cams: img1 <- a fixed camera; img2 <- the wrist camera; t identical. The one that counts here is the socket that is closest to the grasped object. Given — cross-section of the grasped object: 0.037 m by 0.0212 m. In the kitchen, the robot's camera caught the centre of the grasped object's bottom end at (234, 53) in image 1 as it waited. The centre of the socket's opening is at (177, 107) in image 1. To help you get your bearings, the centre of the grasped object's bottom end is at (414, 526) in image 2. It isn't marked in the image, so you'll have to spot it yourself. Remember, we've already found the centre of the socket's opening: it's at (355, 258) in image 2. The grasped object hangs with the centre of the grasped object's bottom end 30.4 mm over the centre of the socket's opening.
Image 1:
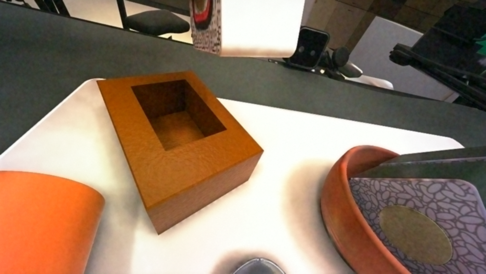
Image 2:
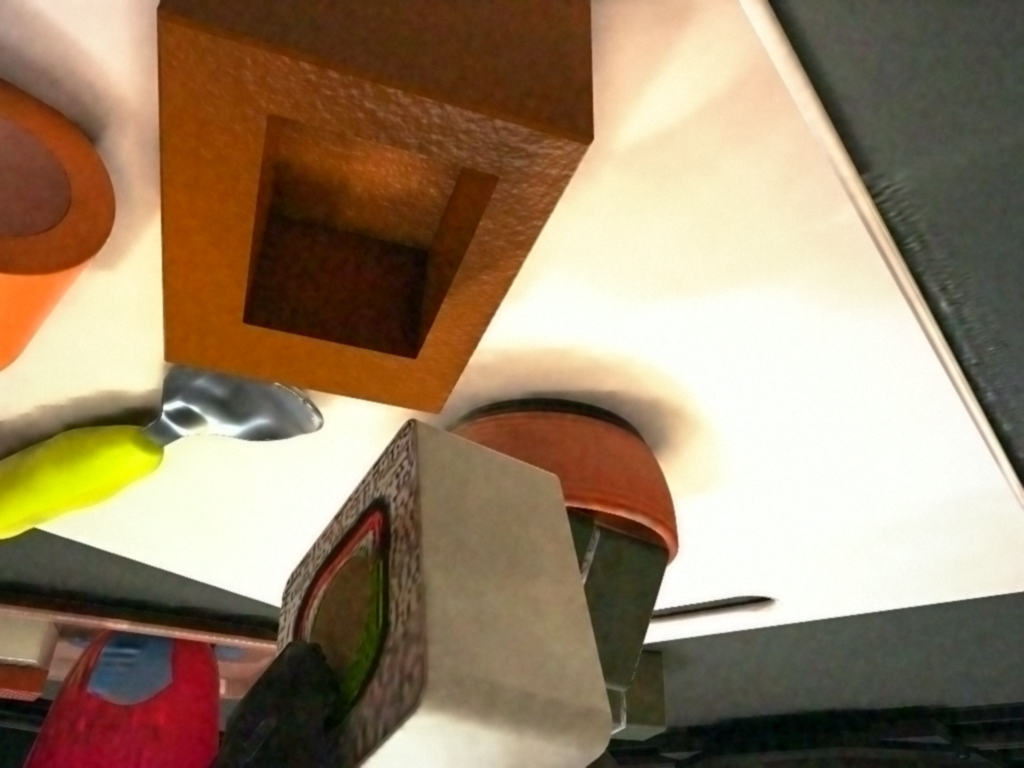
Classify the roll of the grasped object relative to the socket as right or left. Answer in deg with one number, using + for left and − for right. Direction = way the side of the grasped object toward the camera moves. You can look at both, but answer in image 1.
16

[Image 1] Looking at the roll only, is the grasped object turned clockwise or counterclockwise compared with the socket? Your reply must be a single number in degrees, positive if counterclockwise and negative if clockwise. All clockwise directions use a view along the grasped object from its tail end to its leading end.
-16

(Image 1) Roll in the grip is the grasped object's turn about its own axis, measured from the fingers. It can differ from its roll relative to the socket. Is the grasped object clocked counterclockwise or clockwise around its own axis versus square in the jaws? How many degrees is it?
Clockwise, 1°

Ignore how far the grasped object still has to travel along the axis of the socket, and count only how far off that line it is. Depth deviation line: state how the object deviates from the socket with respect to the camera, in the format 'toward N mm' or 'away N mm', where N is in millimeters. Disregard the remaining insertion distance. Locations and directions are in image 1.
toward 5.5 mm

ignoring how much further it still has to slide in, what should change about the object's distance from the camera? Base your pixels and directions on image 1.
make it farther

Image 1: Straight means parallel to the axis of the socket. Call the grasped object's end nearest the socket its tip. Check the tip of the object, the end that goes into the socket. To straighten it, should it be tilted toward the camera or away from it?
Away from it

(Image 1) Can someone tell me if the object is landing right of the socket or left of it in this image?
It's landing right of it.

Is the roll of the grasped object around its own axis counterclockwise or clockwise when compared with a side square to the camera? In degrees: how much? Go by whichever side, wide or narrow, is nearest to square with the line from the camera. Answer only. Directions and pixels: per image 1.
Counterclockwise, 22°
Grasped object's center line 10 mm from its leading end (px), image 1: (235, 16)
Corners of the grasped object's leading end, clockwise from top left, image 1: (193, 49), (241, 50), (294, 58), (220, 57)
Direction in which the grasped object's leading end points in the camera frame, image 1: [-0.04, 0.87, 0.49]
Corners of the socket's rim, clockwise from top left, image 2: (267, 112), (500, 176), (416, 359), (242, 323)
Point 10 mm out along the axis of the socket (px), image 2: (345, 319)
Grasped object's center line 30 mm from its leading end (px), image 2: (423, 741)
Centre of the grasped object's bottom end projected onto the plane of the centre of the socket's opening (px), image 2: (433, 339)
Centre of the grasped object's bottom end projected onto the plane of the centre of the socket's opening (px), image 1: (221, 119)
